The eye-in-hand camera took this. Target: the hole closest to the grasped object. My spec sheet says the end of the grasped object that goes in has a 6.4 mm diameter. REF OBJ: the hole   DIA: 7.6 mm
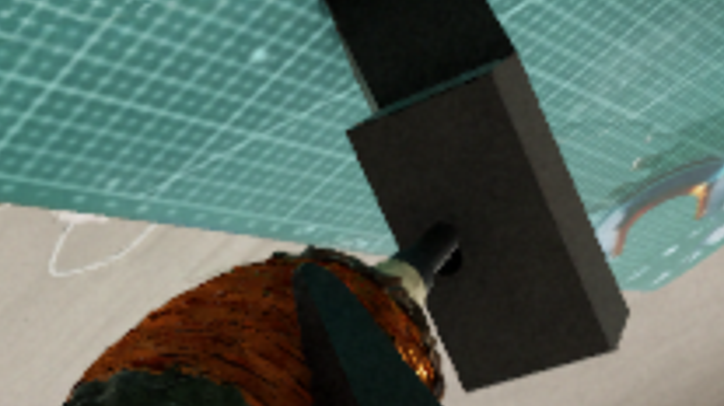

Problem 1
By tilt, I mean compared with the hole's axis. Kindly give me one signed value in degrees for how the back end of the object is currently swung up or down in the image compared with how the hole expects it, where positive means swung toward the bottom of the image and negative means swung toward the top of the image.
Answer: -3°
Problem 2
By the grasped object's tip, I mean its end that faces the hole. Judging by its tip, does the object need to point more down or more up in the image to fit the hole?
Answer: up
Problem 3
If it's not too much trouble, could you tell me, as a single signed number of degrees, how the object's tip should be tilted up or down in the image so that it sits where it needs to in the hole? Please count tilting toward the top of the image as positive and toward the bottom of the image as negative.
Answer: +3°
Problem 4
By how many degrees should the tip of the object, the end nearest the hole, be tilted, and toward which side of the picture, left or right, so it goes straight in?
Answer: 2° to the right
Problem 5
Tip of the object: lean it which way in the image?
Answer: Right
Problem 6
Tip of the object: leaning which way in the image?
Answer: Left
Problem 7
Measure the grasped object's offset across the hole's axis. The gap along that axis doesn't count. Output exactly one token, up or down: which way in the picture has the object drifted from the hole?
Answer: up
